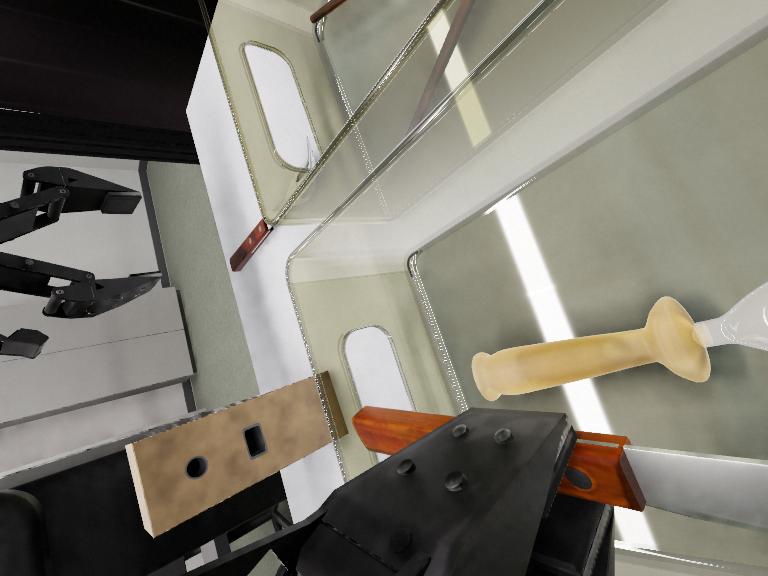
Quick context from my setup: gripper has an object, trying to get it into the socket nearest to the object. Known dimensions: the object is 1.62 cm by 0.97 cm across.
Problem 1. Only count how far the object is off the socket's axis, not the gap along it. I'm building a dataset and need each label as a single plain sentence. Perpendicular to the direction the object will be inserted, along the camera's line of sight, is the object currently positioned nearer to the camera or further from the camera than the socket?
It is positioned further from the camera.

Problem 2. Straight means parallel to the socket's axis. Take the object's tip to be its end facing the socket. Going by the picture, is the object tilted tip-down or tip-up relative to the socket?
tip-up

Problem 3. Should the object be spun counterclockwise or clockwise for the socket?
Clockwise

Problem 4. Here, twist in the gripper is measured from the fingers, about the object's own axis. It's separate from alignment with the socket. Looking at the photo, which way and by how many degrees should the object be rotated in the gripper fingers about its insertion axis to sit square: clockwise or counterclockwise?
counterclockwise, 4°

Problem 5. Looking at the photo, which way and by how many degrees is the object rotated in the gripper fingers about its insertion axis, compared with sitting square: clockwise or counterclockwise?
clockwise, 4°

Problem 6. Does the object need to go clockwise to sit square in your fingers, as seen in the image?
No

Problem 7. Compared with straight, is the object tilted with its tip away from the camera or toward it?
It's tilted with its tip away from the camera.
